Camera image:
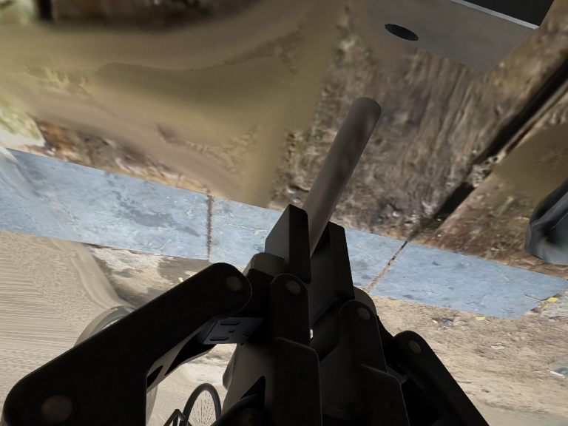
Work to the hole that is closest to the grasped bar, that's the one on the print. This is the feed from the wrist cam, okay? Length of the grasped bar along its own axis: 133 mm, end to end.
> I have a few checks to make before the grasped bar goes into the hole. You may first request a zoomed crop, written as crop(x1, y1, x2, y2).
crop(240, 20, 460, 240)
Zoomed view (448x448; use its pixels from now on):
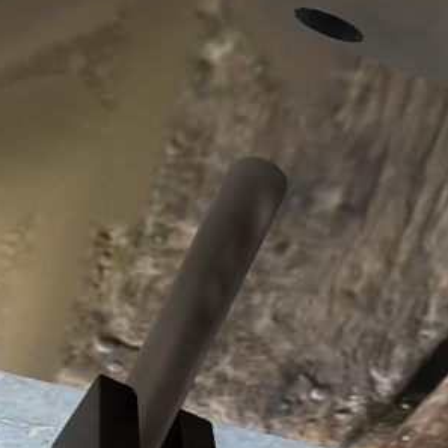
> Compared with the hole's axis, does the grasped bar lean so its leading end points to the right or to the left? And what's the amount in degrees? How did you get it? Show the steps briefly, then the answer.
Leading end at (266, 160)
50 mm back along its center line: (152, 398)
If it were straight, that would be at (158, 395)
The difference has a component of 4.0 px to the left
At about 5.01 px/mm, that's 4.0 / 5.01 = 0.8 mm
Its rear end leans asin(0.8 / 50) = 1° that way, so its leading end points to the right
Answer: Right, 1°
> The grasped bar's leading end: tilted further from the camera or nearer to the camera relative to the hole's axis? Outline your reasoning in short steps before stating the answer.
If it were straight, the grasped bar would be seen about 85° from end-on
It's seen about 77° from end-on
Its rear end leans 85 - 77 = 8° nearer to the camera, so its leading end points further from the camera
Answer: Further
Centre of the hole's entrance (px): (328, 25)
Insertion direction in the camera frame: [0.39, -0.89, -0.25]
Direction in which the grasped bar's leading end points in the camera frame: [0.42, -0.90, -0.13]
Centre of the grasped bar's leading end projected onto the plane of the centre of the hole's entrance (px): (329, 25)
